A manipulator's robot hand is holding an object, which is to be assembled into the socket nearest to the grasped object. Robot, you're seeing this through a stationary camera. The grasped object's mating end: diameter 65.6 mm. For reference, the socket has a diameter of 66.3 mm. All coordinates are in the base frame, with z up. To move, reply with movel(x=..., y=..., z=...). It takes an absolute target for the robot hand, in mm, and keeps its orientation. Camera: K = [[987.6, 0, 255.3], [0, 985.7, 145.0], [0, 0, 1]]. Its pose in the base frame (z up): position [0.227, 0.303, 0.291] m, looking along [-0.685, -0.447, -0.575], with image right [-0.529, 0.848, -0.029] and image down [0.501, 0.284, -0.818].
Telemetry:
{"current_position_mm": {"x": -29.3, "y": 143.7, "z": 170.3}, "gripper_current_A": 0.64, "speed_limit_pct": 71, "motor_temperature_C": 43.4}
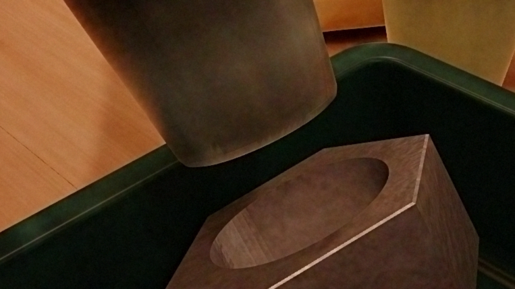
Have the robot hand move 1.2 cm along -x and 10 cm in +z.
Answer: movel(x=-41.3, y=143.7, z=270.3)
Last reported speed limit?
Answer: 71%
